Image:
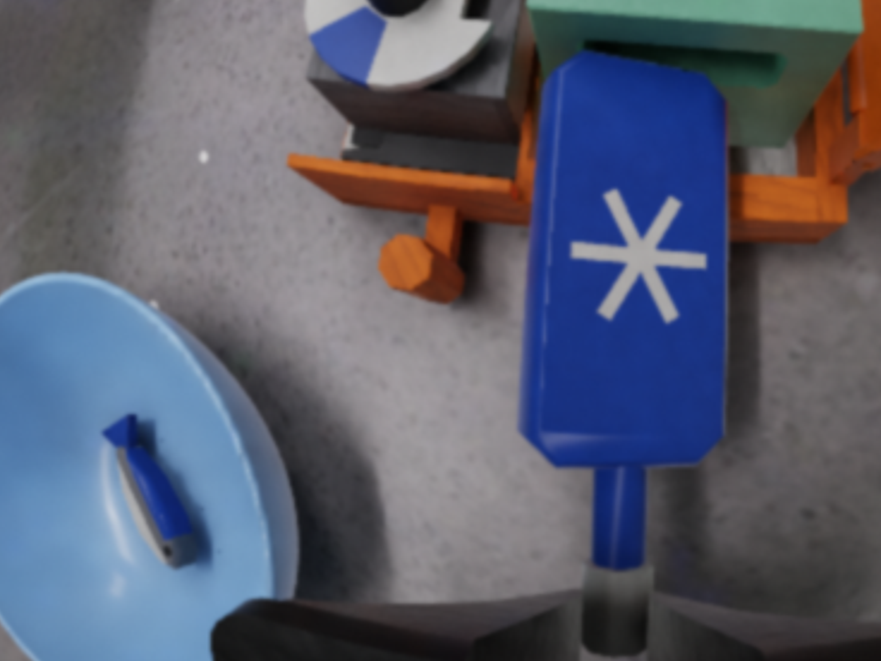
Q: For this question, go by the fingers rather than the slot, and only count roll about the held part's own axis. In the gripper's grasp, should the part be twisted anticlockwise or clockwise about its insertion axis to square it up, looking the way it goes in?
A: Anticlockwise
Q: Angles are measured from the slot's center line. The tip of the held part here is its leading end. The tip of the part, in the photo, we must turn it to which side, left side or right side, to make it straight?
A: right
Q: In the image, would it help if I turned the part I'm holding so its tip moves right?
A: Yes
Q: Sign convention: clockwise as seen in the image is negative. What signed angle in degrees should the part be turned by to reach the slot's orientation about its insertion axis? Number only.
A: 19.8
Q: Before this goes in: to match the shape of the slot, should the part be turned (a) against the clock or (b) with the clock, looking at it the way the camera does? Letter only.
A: a
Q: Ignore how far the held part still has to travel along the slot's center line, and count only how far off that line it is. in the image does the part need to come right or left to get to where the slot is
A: right
